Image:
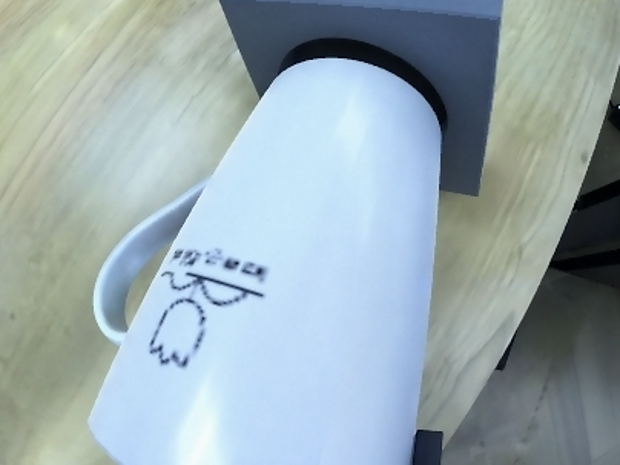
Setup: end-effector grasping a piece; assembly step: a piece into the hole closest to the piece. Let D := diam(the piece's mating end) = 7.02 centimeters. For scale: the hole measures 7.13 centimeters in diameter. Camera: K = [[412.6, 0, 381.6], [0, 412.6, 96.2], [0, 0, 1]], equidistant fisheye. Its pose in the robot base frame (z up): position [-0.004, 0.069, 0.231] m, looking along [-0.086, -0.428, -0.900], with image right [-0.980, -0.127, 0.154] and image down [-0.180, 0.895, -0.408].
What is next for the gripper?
Swing the piece's tail end 5 degrees to the left and 3 degrees further from the camera, pivoting on its leading end. Then push it straight in.
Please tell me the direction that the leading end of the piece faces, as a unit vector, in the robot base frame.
[-0.13, -0.95, -0.29]
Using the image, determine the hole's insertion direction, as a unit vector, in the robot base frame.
[-0.22, -0.94, -0.25]
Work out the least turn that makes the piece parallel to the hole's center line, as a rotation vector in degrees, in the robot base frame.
[-3, 2, -5]
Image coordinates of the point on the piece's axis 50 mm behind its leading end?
(314, 239)
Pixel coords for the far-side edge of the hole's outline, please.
(339, 151)
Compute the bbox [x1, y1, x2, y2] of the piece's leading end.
[272, 55, 439, 172]
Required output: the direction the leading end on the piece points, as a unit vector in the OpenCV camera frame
[0.20, -0.70, 0.68]
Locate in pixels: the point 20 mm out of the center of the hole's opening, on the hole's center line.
(340, 149)
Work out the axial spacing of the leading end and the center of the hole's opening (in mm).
7.0 mm
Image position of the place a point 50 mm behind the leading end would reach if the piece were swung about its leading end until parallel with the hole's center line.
(301, 236)
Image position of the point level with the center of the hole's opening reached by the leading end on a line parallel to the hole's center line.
(359, 109)
